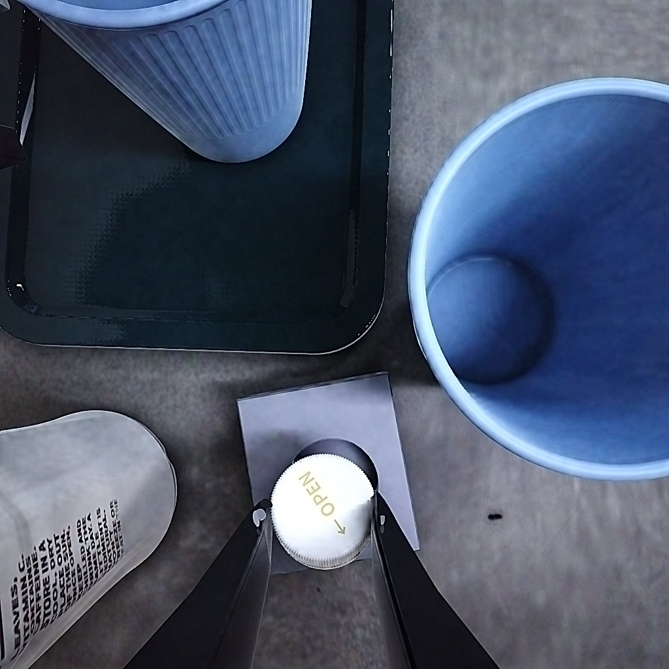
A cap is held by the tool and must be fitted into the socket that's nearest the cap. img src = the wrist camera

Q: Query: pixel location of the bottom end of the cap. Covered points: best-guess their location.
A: (325, 516)
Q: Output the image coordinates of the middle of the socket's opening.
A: (332, 484)
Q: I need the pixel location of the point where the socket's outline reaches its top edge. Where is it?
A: (332, 438)
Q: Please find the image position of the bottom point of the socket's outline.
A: (332, 531)
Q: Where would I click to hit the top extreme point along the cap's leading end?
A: (327, 467)
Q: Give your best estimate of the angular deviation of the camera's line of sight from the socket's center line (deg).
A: 12.7
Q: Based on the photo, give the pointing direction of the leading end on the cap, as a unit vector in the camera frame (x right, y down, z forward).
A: [0.05, 0.51, 0.86]
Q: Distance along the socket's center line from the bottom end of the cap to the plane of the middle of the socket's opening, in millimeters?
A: Hard to tell from nearly end-on: probably 18 to 39 mm. A look from the side would help.
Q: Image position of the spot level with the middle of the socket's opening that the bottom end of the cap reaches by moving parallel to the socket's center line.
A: (328, 498)
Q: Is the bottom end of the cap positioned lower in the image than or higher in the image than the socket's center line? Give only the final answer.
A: lower
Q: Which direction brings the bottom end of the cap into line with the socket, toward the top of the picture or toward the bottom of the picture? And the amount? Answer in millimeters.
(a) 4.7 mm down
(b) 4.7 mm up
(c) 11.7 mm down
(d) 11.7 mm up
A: b
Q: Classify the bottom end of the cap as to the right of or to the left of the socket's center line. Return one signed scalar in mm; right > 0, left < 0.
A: -1.3
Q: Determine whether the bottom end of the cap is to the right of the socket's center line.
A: no
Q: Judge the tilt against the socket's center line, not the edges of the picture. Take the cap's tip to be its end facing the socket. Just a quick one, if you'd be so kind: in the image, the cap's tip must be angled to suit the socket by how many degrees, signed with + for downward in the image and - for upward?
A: -27.8°
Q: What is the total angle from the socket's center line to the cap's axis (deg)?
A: 27.9
